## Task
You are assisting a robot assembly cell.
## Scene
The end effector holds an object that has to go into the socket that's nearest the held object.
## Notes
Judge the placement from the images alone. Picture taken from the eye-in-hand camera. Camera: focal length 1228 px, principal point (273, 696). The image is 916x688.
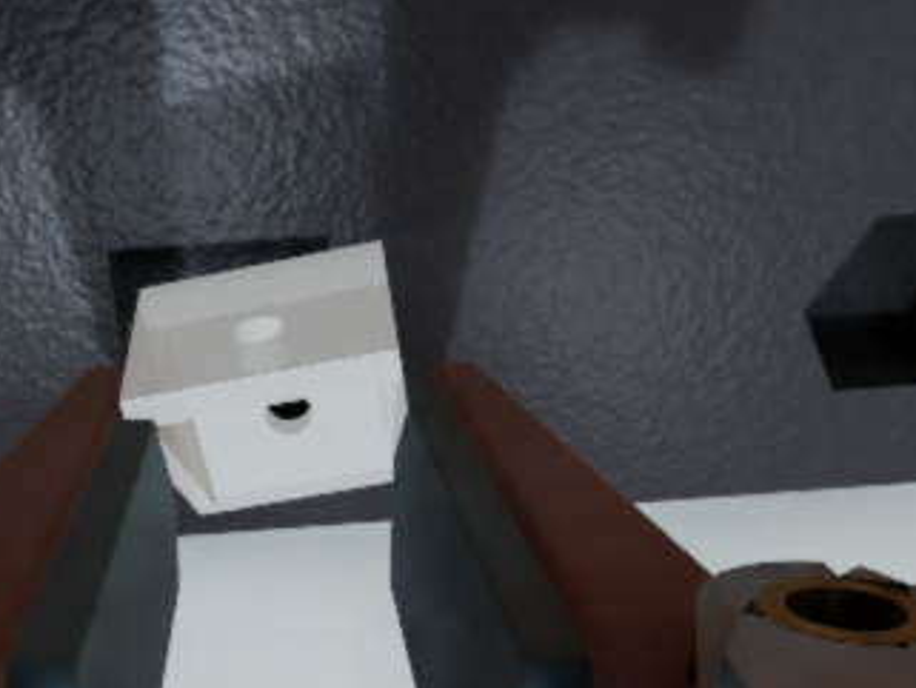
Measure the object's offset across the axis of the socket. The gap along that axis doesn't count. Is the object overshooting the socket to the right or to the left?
right
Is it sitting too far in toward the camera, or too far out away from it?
Too far in toward the camera
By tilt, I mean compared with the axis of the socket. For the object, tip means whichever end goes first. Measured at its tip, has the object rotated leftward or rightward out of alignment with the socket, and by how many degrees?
Rightward, 3.3°
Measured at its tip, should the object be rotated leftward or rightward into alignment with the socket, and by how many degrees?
Leftward, 3.3°
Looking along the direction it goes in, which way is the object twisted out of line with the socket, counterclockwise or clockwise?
It's twisted 8.9° counterclockwise out of line.
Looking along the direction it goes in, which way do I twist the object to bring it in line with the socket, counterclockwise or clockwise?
Twist it 8.9° clockwise.
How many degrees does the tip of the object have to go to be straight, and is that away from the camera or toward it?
1.9°, away from the camera
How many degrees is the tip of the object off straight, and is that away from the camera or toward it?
1.9°, toward the camera
